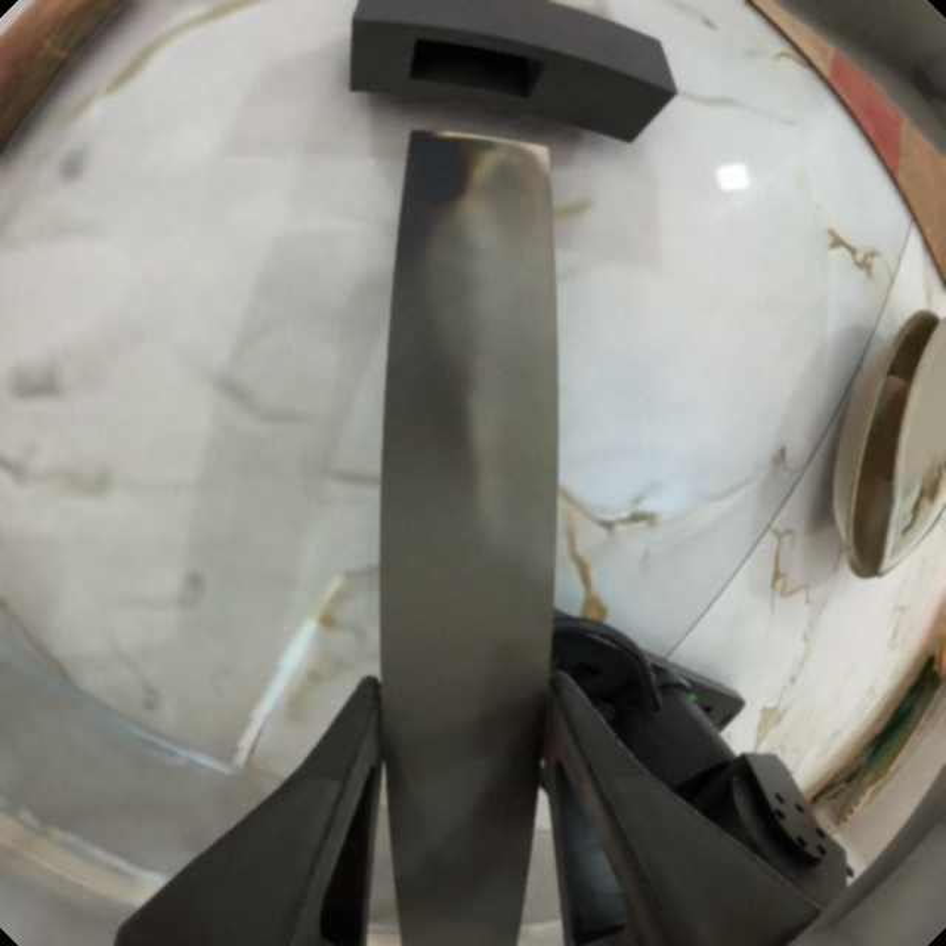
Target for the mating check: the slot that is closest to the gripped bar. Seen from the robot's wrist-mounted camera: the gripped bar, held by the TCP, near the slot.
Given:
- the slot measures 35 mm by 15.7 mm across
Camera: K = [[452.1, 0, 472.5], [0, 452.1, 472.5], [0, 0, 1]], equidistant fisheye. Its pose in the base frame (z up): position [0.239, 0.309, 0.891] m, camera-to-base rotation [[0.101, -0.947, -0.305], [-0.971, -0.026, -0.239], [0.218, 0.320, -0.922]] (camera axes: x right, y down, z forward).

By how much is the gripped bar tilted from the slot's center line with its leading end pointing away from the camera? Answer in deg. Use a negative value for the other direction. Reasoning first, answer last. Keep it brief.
Leading end at [476, 153]
50 mm back along its center line: [470, 326]
If it were straight, that would be at [470, 329]
The difference has a component of 3.1 px closer to the camera
At about 1.44 px/mm, that's 3.1 / 1.44 = 2.2 mm
Its rear end leans asin(2.2 / 50) = 3° that way, so its leading end points farther from the camera
Final answer: 3
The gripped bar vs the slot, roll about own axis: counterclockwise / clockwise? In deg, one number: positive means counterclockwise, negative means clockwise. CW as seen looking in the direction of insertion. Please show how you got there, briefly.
Across its leading end, its midline runs from [409, 147] to [540, 163]
Matched to the slot, that would run from [409, 144] to [539, 165]
So it's rolled about 4° counterclockwise
Final answer: 4
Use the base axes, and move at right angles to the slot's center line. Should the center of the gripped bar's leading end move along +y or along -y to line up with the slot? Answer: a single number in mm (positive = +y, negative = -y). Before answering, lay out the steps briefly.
Move right ≈ -0.8 mm, along [0.07, -0.98, 0.21]
Move farther from the camera ≈ -7.8 mm, along [-0.31, -0.22, -0.93]
y: -0.8 × -0.98 + -7.8 × -0.22 = 2.5 mm
Final answer: 2.5
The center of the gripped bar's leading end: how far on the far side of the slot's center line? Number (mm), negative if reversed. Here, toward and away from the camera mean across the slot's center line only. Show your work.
Leading end at [476, 153], slot at [476, 68]
Gap along the axis ≈ 27.9 mm
Pushed straight in, it lands at [478, 87]
Its miss has a component of 19.0 px farther from the camera
Scale that way ≈ 2.44 px/mm
Offset = 19.0 / 2.44 = 7.8 mm
Final answer: 7.8
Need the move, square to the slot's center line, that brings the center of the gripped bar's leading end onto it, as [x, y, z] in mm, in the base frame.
[2.3, 2.5, 7.0]
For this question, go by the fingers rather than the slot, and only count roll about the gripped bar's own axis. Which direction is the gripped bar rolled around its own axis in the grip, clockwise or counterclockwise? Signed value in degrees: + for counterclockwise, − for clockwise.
-7
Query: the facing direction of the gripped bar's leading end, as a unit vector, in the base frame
[0.93, -0.01, -0.36]
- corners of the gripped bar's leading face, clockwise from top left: [410, 128], [548, 146], [533, 179], [408, 165]
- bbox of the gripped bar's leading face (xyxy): [408, 128, 548, 179]
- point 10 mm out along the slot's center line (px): [475, 89]
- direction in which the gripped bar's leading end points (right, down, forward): [0.02, -1.00, 0.04]
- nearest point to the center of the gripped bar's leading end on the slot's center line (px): [473, 134]
